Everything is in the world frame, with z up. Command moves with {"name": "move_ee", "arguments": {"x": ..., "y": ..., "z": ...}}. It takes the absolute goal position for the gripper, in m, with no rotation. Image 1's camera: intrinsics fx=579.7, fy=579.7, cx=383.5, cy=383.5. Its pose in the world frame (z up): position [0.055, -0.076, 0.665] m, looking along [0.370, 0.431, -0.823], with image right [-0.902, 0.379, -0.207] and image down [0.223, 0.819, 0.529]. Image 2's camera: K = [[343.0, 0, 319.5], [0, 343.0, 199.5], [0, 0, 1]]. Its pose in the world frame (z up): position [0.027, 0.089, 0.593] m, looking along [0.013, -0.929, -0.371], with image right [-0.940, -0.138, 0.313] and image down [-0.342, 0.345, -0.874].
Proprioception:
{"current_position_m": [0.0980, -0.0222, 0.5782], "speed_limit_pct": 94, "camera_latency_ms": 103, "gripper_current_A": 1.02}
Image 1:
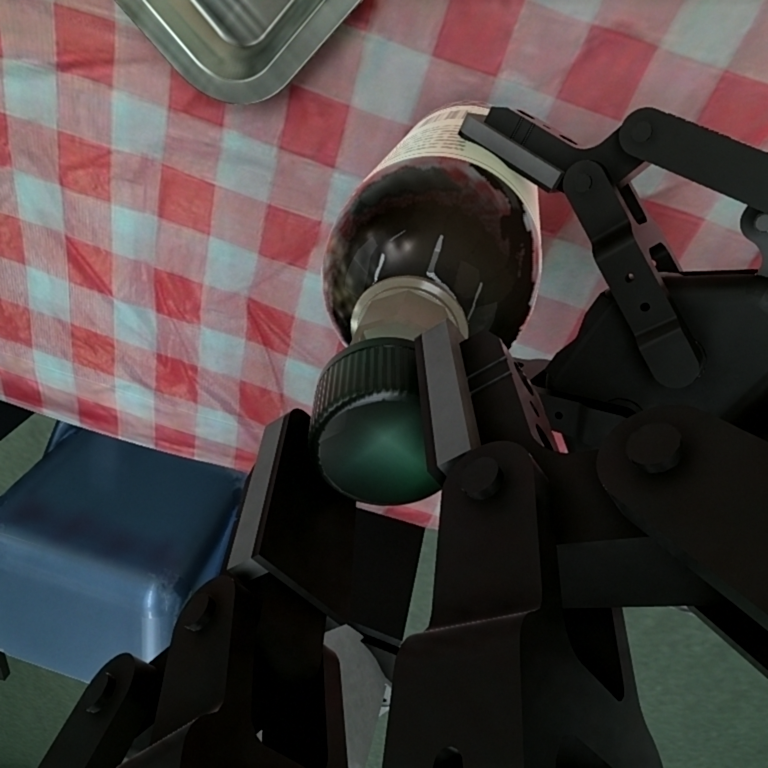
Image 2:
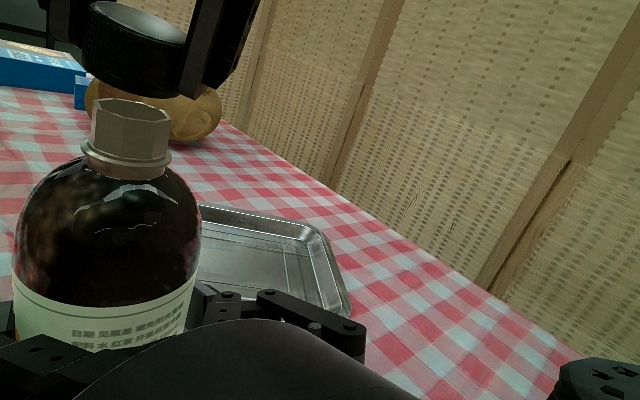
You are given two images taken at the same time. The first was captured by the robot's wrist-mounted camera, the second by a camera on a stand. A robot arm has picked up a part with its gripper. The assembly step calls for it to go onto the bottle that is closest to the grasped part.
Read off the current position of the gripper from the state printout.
[0.0980, -0.0222, 0.5782]
